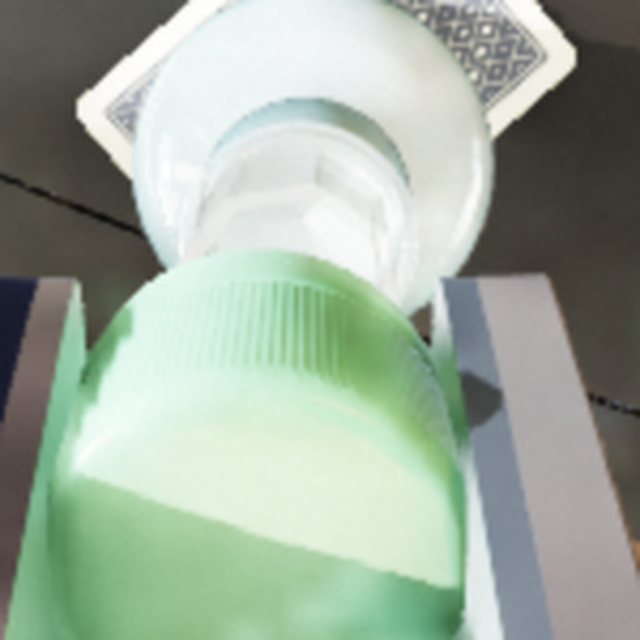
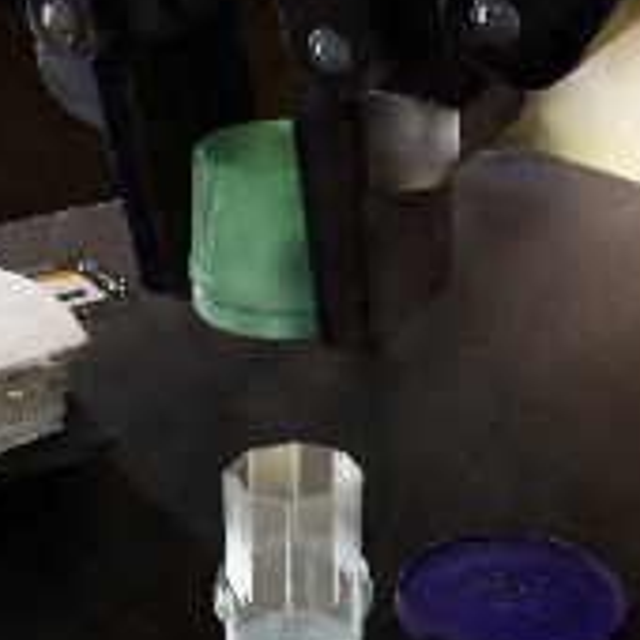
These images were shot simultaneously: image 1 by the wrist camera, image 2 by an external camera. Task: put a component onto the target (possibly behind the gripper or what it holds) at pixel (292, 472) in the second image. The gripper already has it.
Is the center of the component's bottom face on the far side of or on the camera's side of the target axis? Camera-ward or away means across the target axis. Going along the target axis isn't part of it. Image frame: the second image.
camera's side

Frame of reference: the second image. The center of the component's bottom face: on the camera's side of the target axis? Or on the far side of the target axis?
camera's side

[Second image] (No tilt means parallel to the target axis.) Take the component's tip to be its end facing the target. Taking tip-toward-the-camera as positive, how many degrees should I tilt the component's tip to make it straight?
6 degrees

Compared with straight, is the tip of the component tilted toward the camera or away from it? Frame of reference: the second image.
The tip is tilted 6° away from the camera.
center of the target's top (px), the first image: (288, 292)
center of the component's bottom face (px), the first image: (261, 412)
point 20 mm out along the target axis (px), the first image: (275, 360)
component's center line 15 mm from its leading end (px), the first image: (259, 514)
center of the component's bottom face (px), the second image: (285, 298)
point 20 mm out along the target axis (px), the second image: (294, 346)
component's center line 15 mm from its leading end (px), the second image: (289, 196)
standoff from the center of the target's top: 27.5 mm
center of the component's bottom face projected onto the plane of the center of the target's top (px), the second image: (283, 475)
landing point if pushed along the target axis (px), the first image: (282, 308)

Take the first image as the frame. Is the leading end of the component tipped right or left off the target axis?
left

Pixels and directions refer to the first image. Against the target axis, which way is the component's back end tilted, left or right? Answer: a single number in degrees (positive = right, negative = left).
4
